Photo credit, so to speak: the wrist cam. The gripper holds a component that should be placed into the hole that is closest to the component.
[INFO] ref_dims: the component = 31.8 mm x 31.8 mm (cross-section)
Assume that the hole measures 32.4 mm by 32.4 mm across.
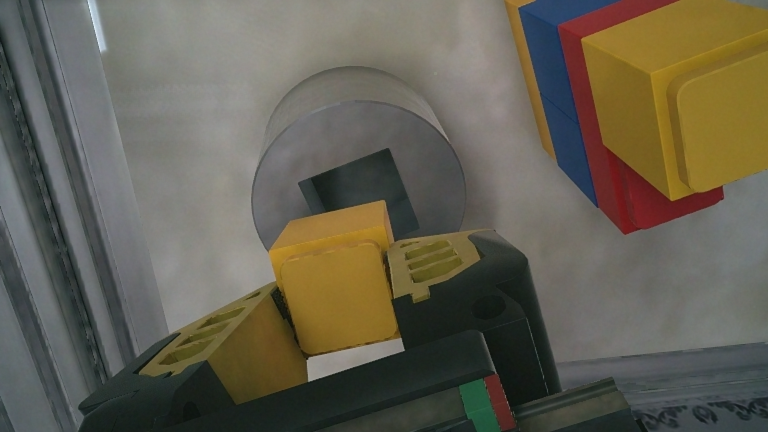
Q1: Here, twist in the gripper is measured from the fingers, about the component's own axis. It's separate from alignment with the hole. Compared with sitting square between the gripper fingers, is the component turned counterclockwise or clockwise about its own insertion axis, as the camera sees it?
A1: Clockwise
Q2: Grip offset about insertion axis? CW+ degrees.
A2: +7°
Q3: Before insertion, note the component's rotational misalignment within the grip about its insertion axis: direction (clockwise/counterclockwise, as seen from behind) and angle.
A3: Clockwise, 7°
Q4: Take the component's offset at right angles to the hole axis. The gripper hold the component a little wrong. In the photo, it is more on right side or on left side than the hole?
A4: Left side
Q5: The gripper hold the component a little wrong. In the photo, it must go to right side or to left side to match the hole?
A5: Right side
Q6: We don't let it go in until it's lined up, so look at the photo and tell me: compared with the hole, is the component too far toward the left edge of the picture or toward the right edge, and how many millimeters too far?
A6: Toward the left edge, 6.0 mm
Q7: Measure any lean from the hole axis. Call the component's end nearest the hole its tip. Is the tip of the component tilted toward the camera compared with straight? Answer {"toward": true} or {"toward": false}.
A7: {"toward": false}
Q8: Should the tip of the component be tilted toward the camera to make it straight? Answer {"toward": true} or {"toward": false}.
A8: {"toward": true}
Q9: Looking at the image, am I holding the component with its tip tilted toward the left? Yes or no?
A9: No
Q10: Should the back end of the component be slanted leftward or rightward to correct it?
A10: It should be slanted rightward.
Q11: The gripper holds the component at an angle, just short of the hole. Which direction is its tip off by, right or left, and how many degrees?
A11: Right, 4 degrees
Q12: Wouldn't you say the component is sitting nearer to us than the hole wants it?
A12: No
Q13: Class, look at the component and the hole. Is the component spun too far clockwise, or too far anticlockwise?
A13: clockwise
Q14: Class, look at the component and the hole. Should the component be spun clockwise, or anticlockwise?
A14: anticlockwise
